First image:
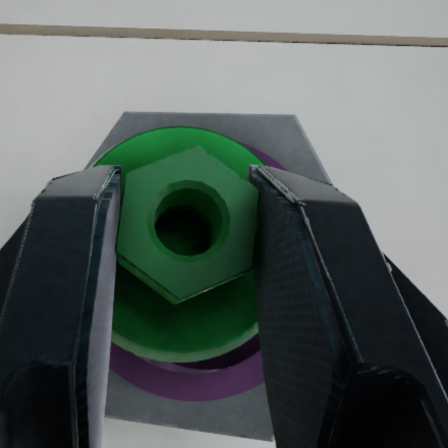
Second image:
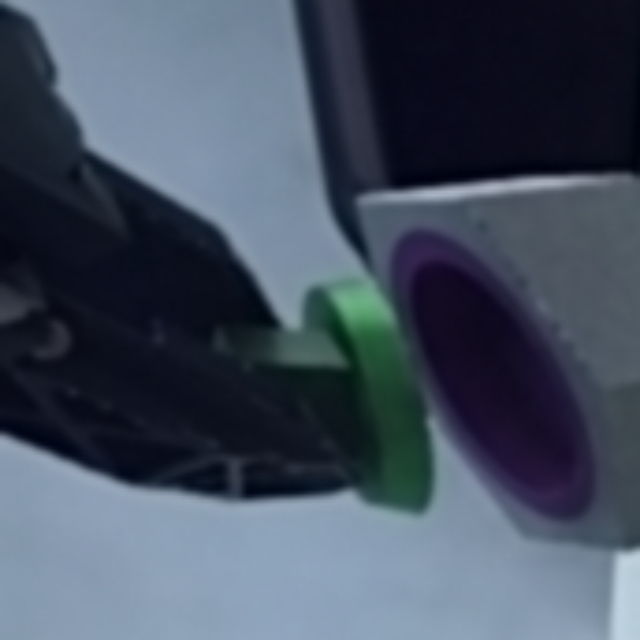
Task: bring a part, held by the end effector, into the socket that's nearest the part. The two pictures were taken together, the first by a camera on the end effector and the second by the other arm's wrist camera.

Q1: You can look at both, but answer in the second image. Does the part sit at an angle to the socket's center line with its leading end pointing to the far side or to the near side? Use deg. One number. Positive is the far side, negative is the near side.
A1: -8

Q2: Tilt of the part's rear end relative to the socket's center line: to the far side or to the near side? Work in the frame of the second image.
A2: Far side

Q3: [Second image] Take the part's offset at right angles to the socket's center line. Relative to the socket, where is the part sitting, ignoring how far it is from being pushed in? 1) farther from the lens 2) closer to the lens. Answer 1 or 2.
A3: 1

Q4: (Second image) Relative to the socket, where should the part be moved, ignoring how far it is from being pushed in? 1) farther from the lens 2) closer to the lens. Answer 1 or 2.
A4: 2
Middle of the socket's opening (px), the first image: [192, 263]
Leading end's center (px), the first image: [179, 241]
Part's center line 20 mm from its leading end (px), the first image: [187, 222]
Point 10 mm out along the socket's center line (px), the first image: [180, 257]
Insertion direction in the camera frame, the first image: [0.23, 0.20, 0.95]
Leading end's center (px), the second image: [392, 400]
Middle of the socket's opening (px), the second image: [493, 381]
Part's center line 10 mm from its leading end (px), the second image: [322, 397]
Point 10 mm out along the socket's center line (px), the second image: [437, 392]
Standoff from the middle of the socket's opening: 17 mm
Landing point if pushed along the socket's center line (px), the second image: [487, 382]
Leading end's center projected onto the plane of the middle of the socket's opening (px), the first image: [198, 252]

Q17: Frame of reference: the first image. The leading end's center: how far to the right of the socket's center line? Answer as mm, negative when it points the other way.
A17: 1

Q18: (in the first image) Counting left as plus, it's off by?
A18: -1 mm
